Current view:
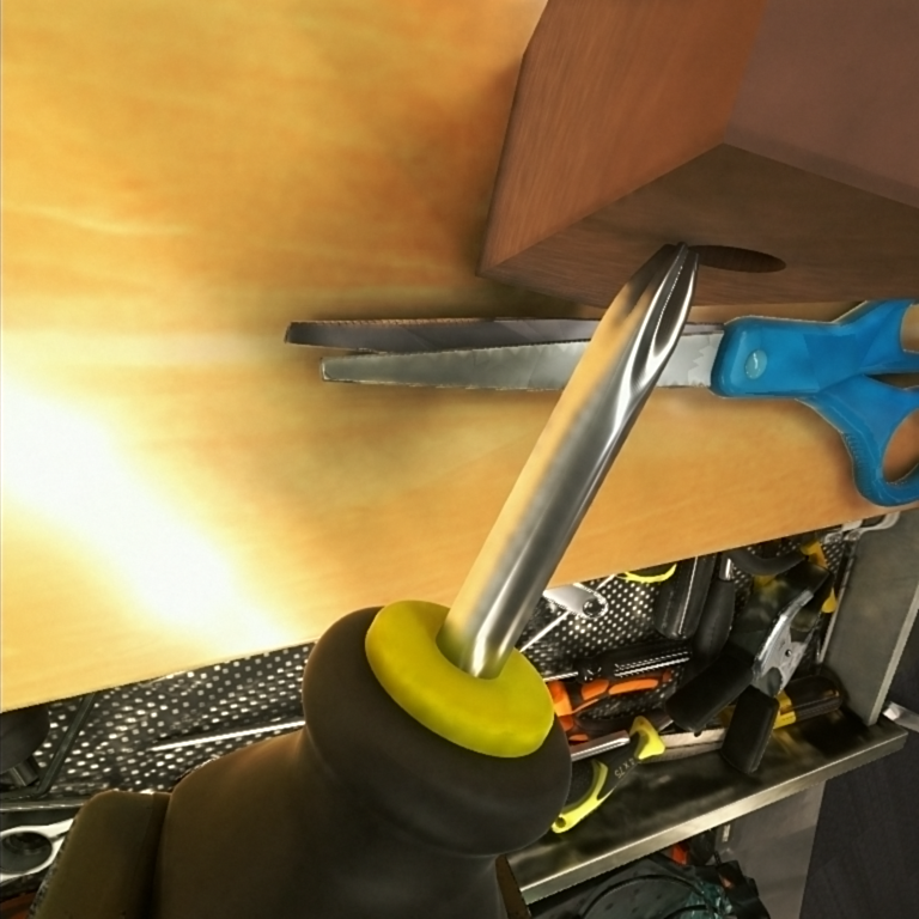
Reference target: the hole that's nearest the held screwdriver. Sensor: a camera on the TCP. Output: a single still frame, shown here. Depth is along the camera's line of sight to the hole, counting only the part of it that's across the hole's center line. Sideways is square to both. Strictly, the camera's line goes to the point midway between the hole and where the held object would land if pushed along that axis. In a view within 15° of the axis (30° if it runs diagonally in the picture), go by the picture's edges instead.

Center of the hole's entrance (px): [729, 259]
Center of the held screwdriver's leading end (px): [682, 250]
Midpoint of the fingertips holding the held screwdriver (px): [291, 858]
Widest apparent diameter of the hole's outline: 109 px
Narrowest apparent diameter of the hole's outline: 24 px
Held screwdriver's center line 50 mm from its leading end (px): [396, 780]
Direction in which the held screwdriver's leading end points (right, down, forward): [0.45, -0.89, -0.10]
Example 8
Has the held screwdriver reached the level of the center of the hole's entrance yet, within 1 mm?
Yes
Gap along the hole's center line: 0.5 mm
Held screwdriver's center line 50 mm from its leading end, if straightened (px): [516, 758]
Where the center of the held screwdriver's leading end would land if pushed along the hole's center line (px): [684, 243]
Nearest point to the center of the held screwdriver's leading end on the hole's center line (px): [727, 266]
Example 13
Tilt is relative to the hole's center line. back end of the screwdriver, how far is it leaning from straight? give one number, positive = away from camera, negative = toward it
-13°
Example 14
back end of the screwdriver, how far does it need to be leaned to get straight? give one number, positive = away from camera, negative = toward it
+13°
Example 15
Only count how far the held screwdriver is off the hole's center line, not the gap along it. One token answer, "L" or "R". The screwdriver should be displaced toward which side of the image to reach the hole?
R
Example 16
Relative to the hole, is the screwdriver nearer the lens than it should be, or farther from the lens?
Nearer
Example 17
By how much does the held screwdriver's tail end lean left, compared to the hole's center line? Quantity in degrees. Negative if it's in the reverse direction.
10
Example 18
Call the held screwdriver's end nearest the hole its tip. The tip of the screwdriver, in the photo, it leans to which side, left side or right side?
right
